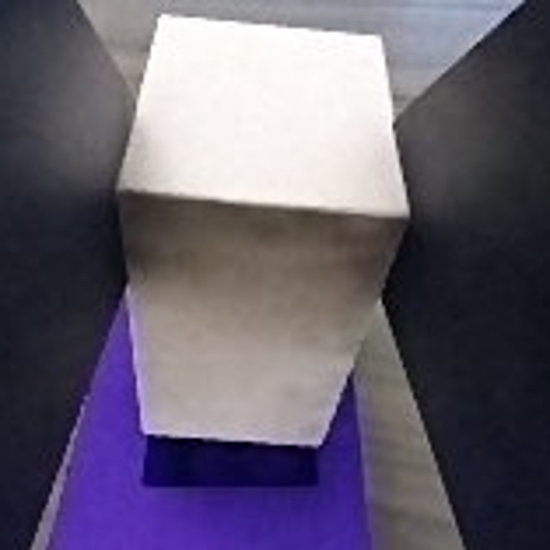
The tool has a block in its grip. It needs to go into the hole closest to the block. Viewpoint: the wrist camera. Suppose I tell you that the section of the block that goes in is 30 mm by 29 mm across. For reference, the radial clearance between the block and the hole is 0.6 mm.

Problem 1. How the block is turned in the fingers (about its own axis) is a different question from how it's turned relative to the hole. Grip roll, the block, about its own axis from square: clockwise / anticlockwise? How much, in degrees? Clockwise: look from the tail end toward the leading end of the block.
2° clockwise
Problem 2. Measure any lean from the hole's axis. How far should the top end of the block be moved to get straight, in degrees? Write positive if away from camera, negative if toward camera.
+9°
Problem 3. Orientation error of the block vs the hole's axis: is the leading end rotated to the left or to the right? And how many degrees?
8° left
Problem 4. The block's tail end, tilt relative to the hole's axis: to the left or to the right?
Right
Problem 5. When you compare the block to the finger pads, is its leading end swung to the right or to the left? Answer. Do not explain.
Left
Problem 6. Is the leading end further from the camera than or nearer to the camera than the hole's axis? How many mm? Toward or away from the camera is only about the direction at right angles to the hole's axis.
0.5 mm nearer
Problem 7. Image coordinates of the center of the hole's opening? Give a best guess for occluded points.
(233, 401)
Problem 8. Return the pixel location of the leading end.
(238, 355)
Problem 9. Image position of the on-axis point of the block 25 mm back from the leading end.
(250, 280)
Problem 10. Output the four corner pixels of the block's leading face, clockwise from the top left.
(168, 275), (318, 289), (322, 450), (141, 435)
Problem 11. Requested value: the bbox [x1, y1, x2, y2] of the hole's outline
[139, 329, 319, 487]
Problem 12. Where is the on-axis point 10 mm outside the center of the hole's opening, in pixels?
(228, 371)
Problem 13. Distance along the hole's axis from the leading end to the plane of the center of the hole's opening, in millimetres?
15.1 mm
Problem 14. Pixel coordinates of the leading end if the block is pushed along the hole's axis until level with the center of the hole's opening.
(245, 400)
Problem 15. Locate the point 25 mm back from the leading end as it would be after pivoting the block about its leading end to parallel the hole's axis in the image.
(224, 262)
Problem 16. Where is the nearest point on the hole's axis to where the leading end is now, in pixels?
(225, 355)
